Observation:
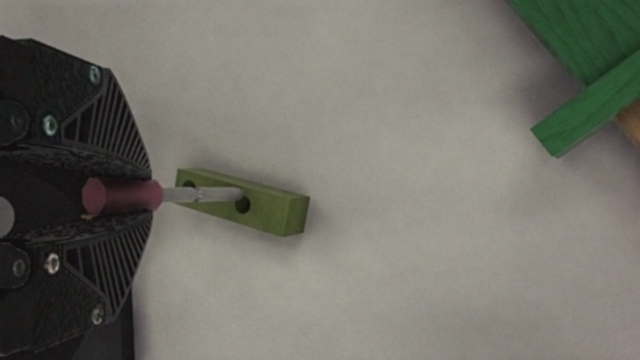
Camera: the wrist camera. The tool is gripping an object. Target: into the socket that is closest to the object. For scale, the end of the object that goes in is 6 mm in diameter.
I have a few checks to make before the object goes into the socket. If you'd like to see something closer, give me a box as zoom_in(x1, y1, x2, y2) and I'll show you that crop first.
zoom_in(190, 150, 290, 250)
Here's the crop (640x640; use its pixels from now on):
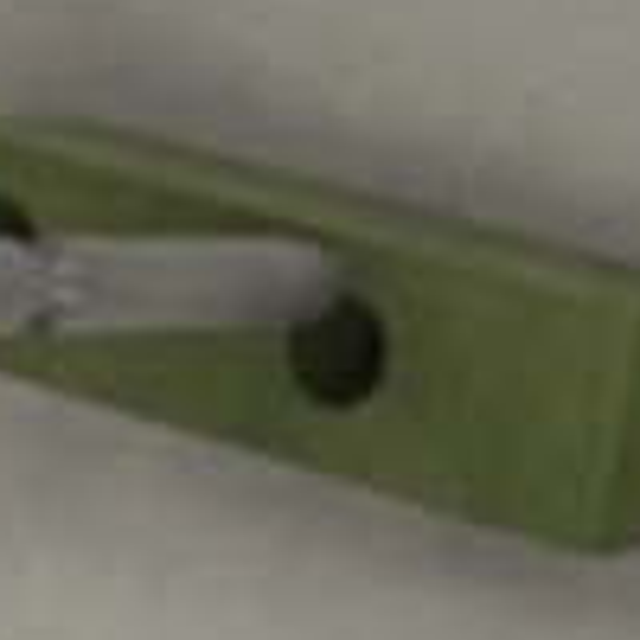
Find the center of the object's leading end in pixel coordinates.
[332, 281]
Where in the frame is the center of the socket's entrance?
[336, 350]
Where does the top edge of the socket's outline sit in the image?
[331, 289]
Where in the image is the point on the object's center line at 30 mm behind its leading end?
[49, 285]
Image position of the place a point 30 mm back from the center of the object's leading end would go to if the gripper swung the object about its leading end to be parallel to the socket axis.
[67, 300]
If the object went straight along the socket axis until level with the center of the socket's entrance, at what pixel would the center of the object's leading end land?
[336, 281]
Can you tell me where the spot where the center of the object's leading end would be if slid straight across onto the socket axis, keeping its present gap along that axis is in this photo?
[333, 350]
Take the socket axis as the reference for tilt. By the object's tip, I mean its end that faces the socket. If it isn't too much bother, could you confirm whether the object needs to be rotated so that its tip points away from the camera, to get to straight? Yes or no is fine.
Yes
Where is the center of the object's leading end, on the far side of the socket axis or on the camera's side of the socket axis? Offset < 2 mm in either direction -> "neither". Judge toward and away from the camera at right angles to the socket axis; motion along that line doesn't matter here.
neither
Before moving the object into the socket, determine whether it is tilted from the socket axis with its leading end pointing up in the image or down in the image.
Down
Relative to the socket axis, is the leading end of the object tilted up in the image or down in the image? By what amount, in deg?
Down, 2 degrees
